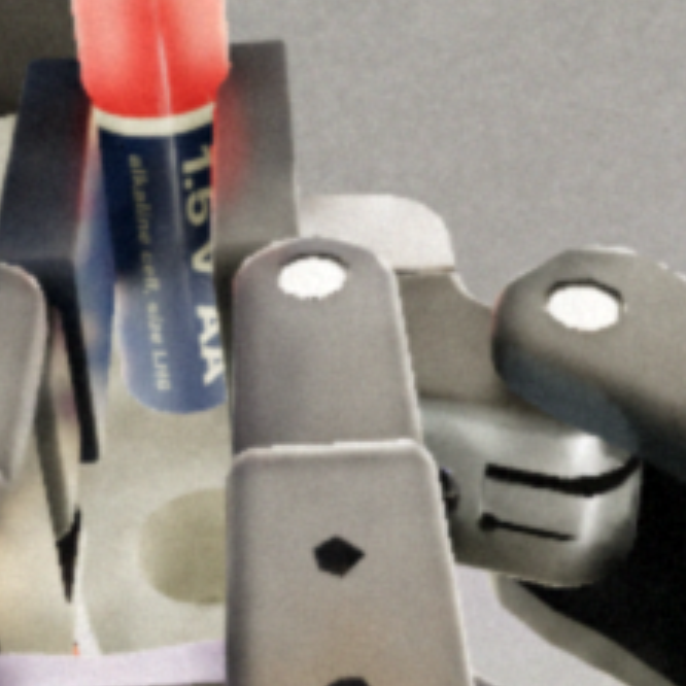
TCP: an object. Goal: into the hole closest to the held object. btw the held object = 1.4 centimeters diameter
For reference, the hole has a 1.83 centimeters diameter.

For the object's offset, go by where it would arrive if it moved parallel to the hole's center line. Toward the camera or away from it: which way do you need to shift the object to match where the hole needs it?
Away

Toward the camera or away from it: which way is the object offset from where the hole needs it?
Toward

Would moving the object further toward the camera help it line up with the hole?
No
